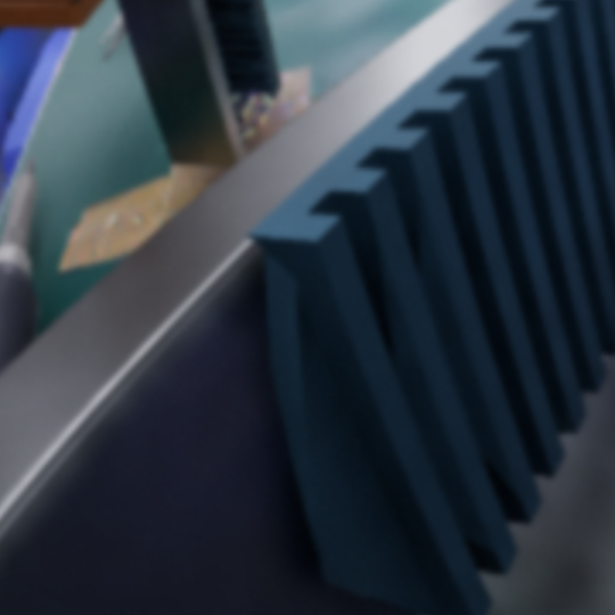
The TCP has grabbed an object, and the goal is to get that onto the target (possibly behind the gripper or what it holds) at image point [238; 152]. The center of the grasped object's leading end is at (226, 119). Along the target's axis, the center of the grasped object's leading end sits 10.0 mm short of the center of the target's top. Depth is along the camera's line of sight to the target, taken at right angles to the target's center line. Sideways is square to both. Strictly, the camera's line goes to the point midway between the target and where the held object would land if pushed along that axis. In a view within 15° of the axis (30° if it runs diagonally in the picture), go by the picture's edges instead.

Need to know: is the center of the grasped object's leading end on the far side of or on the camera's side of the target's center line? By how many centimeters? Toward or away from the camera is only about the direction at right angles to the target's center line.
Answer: Can't tell exactly from this view: probably between 0.30 cm to the camera's side and 0.70 cm to the far side. A closer look or another angle would help.

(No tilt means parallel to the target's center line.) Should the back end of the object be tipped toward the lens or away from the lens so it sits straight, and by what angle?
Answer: Away from the lens, 5°

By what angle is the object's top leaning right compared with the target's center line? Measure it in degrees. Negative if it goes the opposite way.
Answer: 0
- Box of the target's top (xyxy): [159, 91, 312, 220]
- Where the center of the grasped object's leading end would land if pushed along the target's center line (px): (238, 148)
